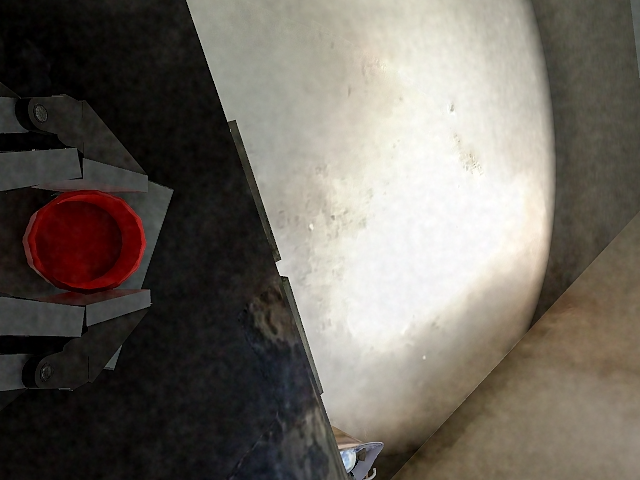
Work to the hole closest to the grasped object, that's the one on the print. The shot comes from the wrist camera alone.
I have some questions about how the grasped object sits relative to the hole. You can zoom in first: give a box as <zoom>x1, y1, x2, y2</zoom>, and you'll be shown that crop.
<zoom>0, 150, 210, 360</zoom>
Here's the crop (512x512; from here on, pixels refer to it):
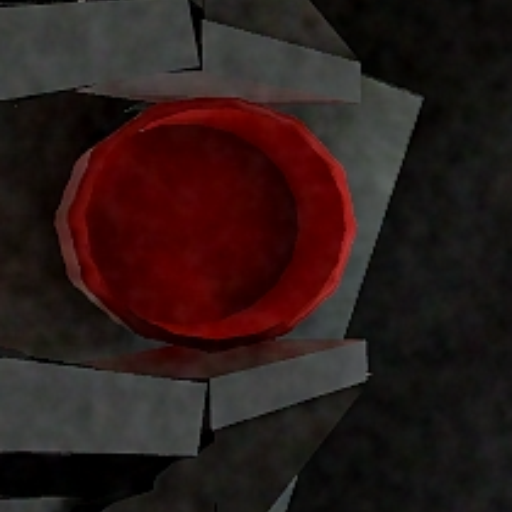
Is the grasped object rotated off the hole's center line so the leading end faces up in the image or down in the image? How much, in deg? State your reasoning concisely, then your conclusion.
Leading end at (190, 225)
20 mm back along its center line: (214, 224)
If it were straight, that would be at (214, 225)
The difference has a component of 1.2 px up in the image
At about 6.9 px/mm, that's 1.2 / 6.9 = 0.2 mm
Its tail end leans asin(0.2 / 20) = 1° that way, so its leading end points down in the image
Answer: Down, 1 degree
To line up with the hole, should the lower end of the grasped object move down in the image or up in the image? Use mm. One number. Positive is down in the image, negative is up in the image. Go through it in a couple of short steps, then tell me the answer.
Leading end at (190, 225), hole at (199, 208)
Gap along the axis ≈ 2.7 mm
Pushed straight in, it lands at (187, 225)
Its miss has a component of 16.6 px down in the image
Scale that way ≈ 6.16 px/mm
Offset = 16.6 / 6.16 = 2.7 mm
Answer: -2.7
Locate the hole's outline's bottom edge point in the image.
(199, 322)
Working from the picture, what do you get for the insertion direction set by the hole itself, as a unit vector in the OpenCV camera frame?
[-0.62, 0.00, 0.79]
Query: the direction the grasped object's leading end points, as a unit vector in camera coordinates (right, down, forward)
[-0.62, 0.01, 0.79]
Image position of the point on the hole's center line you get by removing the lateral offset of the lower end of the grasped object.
(202, 208)
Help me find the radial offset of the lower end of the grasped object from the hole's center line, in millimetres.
3.2 mm
